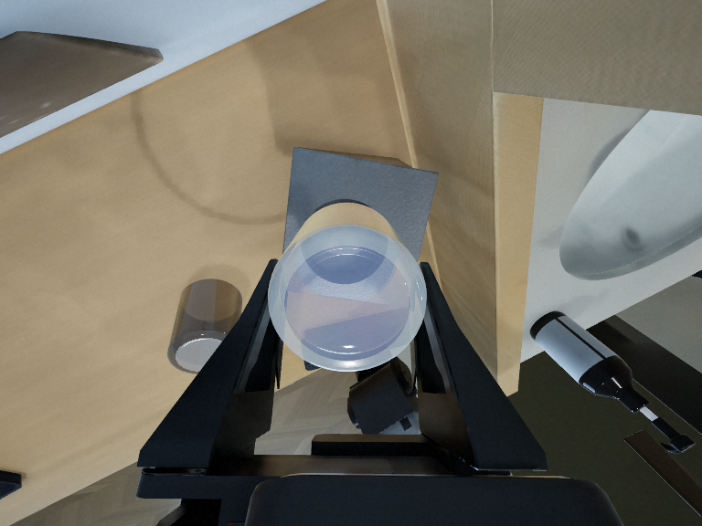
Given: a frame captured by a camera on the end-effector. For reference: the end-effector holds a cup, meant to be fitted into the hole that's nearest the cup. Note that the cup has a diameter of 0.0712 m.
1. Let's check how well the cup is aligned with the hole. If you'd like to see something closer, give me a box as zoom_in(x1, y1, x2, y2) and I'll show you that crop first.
zoom_in(240, 150, 420, 330)
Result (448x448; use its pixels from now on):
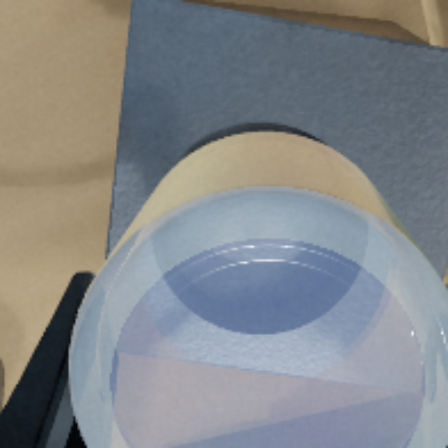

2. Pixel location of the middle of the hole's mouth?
[260, 233]

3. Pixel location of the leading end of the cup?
[266, 264]

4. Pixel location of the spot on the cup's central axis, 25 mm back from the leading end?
[266, 291]

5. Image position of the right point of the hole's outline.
[368, 232]

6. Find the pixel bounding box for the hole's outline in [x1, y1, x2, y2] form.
[151, 123, 368, 334]

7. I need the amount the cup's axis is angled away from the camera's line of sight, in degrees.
14.9

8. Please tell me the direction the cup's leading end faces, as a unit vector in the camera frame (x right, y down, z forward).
[-0.02, -0.28, 0.96]

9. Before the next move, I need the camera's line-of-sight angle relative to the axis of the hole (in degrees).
11.9

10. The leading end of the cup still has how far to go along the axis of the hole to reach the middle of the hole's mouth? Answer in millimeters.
Unclear when looking along the axis: roughly 46 to 71 mm. A look from the side would help.

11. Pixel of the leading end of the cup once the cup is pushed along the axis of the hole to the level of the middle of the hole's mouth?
[263, 224]

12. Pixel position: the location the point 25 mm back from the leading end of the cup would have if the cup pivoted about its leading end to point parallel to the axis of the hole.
[267, 290]

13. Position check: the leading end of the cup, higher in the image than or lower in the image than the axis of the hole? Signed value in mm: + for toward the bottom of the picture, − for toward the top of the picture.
-3.3

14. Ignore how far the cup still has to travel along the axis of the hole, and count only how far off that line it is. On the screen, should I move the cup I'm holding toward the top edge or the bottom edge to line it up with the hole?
bottom

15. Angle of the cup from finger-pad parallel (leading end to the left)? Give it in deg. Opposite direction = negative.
0.8
